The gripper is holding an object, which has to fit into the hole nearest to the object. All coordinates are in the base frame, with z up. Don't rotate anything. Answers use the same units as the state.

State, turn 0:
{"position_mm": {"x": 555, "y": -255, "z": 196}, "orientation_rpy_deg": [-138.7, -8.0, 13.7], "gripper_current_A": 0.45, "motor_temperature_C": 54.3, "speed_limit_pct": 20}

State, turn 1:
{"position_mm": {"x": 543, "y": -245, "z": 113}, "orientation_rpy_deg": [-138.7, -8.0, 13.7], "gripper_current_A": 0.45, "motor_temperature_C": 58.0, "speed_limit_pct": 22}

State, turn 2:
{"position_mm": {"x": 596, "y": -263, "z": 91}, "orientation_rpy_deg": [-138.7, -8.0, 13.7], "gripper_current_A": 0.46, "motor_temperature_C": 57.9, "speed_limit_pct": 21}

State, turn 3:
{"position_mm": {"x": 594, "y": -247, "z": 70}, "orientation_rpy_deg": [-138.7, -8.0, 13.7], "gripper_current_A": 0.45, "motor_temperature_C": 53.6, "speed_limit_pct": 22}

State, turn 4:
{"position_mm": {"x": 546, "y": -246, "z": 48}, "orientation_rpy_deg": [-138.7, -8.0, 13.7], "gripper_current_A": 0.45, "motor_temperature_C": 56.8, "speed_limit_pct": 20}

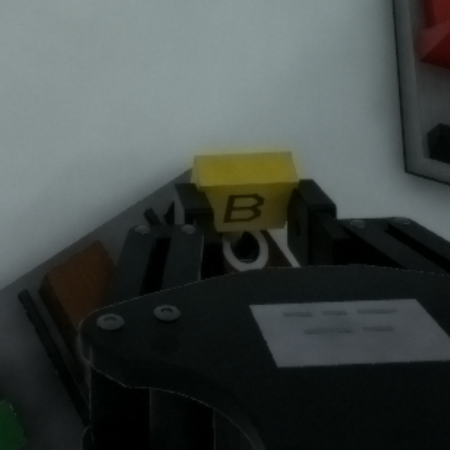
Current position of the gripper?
{"x": 546, "y": -246, "z": 48}

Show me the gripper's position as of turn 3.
{"x": 594, "y": -247, "z": 70}
